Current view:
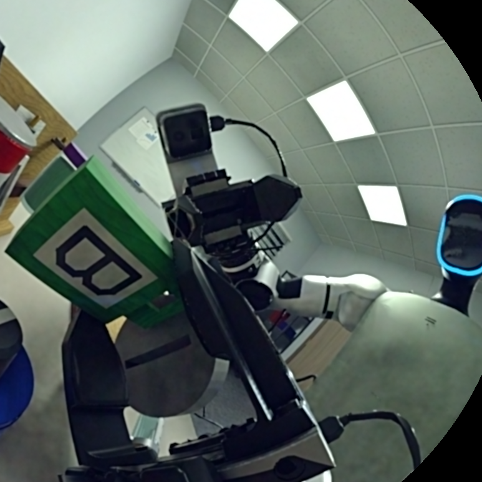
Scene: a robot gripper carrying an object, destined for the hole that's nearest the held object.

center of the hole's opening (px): (154,353)
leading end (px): (177,311)
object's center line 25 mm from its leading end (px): (149,289)
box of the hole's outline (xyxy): [124, 333, 191, 369]
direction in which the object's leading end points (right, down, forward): [0.51, 0.63, 0.59]
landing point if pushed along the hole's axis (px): (182,313)

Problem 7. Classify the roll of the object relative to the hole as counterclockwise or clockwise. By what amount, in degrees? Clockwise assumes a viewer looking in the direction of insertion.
2° counterclockwise

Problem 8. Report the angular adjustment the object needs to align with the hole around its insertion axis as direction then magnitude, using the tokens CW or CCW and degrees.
CW 2

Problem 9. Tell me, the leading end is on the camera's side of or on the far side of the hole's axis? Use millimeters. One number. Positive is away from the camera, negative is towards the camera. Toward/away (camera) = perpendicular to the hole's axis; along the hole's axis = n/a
-9

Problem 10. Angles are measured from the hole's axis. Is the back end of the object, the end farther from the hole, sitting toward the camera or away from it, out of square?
Away from it

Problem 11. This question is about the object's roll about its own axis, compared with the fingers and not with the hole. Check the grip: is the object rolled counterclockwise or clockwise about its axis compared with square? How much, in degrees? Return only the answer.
2° clockwise
